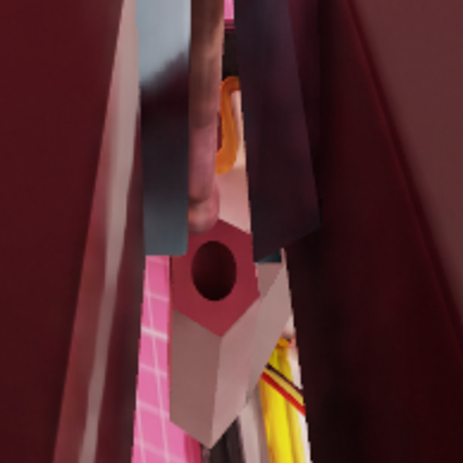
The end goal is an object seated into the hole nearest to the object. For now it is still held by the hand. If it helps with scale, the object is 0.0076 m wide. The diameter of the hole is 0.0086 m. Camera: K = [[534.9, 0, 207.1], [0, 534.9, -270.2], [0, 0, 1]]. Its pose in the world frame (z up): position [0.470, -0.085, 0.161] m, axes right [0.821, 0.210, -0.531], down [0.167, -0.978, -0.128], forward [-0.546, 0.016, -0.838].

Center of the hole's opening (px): x=214, y=269
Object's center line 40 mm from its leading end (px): x=203, y=7
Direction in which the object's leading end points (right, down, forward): [-0.03, 0.95, 0.30]
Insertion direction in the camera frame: [-0.04, 0.93, 0.37]
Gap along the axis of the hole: 28.9 mm
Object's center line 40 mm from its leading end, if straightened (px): x=205, y=26
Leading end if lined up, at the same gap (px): x=222, y=174
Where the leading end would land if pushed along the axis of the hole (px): x=190, y=305
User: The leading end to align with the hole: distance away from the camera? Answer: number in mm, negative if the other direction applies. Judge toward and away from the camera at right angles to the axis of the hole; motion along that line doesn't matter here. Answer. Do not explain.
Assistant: 5.3
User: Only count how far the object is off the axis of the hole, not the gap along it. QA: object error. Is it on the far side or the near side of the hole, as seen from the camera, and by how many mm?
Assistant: Near side, 5.3 mm
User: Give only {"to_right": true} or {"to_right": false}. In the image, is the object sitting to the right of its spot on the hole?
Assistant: {"to_right": false}
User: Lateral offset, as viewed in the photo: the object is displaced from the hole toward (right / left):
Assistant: Left
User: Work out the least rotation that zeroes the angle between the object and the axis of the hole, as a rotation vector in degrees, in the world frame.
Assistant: [3, 1, -3]
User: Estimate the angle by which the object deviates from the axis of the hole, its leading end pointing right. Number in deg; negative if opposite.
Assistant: 1
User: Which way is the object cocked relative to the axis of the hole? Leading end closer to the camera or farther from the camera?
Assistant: Closer
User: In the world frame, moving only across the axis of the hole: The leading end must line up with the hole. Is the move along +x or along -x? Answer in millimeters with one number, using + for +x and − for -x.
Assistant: 0.7
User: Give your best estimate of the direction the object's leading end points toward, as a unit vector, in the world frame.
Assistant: [-0.03, -0.93, -0.36]
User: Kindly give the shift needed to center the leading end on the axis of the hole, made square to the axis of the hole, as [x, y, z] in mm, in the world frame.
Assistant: [0.7, 2.6, -5.9]
